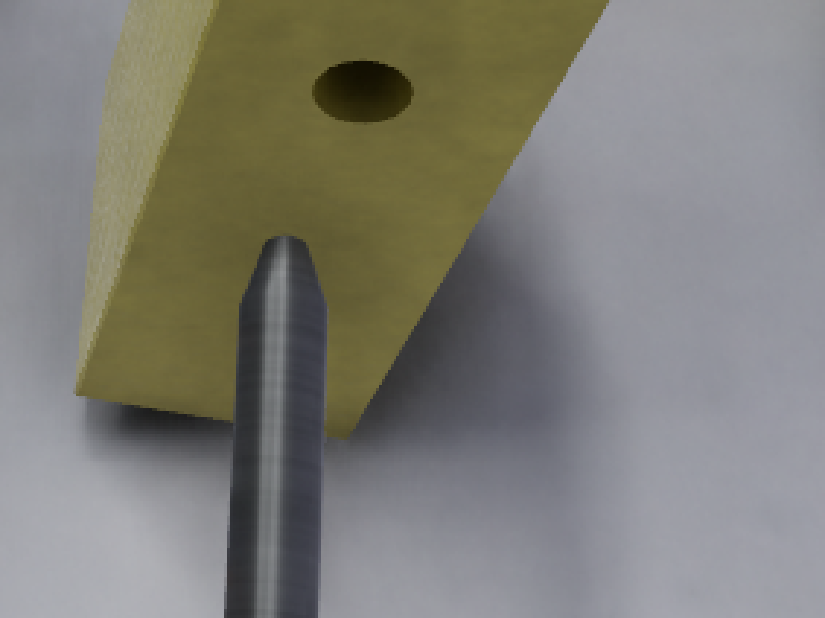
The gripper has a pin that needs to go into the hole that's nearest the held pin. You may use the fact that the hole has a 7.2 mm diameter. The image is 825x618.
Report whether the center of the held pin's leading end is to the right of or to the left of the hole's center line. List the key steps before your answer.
Leading end at (286, 242), hole at (362, 92)
Gap along the axis ≈ 13.6 mm
Pushed straight in, it lands at (292, 85)
Its miss has a component of 69.7 px to the left
Scale that way ≈ 13.96 px/mm
Offset = 69.7 / 13.96 = 5.0 mm
=> Left
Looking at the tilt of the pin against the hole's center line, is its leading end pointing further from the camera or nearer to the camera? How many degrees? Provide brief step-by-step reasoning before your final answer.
If it were straight, the pin would be seen about 56° from end-on
It's seen about 65° from end-on
Its tail end leans 65 - 56 = 9° further from the camera, so its leading end points nearer to the camera
=> Nearer, 9°
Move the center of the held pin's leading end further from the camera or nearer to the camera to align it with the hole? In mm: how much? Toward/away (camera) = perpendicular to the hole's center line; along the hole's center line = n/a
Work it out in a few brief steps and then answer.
Leading end at (286, 242), hole at (362, 92)
Gap along the axis ≈ 13.6 mm
Pushed straight in, it lands at (292, 85)
Its miss has a component of 5.6 px nearer to the camera
Scale that way ≈ 8.68 px/mm
Offset = 5.6 / 8.68 = 0.6 mm
=> Further, 0.6 mm
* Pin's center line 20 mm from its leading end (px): (275, 520)
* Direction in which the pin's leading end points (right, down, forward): [0.05, -0.92, 0.39]
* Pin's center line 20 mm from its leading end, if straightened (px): (274, 502)
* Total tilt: 9°
